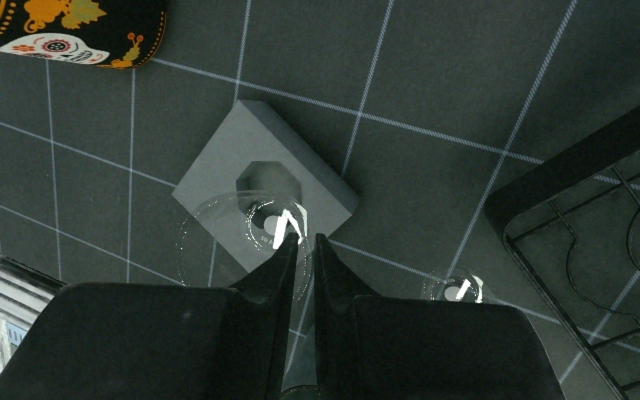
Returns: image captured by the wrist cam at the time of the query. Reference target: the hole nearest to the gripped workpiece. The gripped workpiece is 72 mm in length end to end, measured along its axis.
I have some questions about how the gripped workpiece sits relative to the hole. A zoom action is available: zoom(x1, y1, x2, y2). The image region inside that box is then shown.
zoom(160, 100, 360, 300)
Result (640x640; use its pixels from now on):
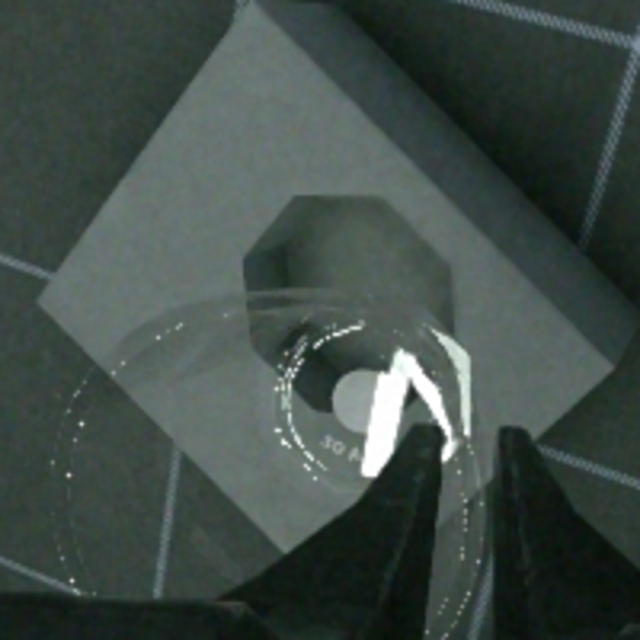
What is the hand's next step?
Swing the gripped workpiece's tail end 12 deg to the left and 7 deg toward the bottom of the picture, pivoting on its leading end. Move the gripped workpiece 11 mm to the left and 15 mm toward the top of the picture. Then slide it straight in.
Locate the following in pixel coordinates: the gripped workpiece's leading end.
(371, 394)
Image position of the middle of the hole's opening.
(346, 308)
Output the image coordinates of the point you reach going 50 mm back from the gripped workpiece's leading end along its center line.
(306, 465)
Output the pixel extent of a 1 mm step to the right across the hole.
4.0
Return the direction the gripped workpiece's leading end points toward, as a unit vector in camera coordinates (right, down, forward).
[0.07, -0.16, 0.98]
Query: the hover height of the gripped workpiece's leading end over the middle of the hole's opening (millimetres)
12 mm
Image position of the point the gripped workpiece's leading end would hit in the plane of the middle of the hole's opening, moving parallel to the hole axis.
(393, 376)
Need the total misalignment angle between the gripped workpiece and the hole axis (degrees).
14 deg
